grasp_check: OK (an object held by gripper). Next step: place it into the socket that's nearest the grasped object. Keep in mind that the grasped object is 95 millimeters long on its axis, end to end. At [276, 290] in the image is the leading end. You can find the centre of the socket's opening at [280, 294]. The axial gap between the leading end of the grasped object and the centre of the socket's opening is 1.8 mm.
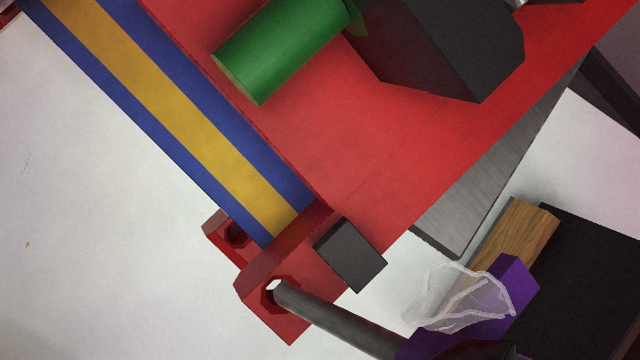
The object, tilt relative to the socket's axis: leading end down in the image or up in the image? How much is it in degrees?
down, 7.1°
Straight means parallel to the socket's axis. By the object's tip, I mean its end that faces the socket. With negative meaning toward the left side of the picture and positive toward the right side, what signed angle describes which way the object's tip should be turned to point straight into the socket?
+9.9°
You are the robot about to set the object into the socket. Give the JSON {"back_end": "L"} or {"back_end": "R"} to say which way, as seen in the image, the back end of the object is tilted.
{"back_end": "R"}
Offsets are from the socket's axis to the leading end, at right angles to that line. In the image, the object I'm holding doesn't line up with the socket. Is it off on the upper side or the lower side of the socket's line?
upper
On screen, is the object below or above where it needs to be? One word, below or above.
above
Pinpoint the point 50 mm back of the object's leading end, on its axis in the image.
[374, 340]
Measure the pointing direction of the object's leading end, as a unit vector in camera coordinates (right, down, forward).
[-0.46, -0.07, 0.88]
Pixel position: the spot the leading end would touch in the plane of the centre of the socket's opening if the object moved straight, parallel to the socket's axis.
[275, 288]
